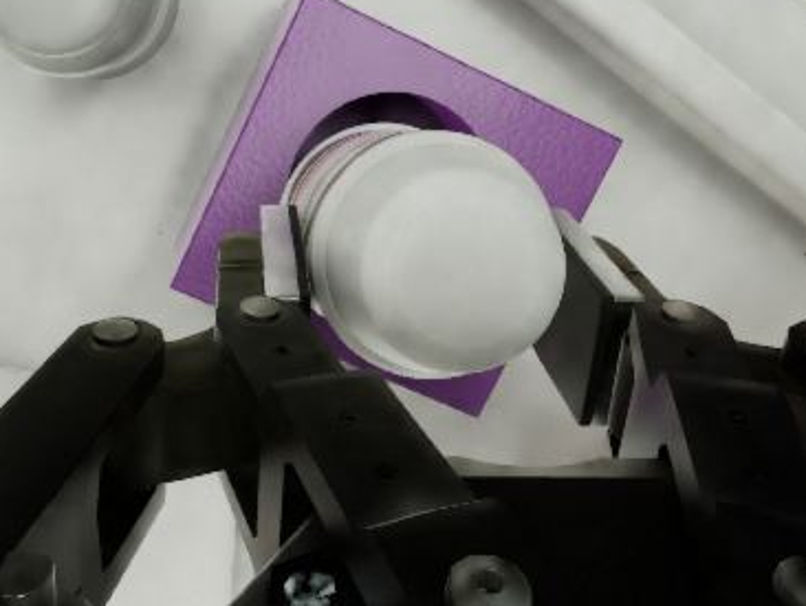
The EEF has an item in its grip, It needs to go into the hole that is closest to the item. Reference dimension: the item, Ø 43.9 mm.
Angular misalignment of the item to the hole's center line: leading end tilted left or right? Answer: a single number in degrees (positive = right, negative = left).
1
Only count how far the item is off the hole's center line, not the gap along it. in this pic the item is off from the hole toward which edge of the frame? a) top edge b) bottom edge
b
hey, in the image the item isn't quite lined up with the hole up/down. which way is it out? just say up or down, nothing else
down
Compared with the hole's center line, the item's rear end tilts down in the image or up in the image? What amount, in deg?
Up, 7 deg
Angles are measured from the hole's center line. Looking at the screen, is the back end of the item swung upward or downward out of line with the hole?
upward
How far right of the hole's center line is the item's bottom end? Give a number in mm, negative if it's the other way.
-3
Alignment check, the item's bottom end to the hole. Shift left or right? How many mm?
Right, 3 mm
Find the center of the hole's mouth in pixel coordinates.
(390, 197)
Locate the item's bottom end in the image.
(380, 228)
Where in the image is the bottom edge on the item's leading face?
(380, 331)
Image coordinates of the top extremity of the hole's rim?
(393, 91)
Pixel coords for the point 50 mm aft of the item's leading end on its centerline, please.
(434, 256)
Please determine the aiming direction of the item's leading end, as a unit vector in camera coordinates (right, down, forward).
[-0.05, -0.08, 1.00]
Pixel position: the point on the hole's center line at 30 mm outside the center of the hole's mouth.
(422, 224)
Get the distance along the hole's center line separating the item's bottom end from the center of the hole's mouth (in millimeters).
7 mm
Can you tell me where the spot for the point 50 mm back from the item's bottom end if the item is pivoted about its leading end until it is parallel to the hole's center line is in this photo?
(439, 293)
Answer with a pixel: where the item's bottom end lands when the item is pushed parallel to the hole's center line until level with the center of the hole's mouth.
(375, 222)
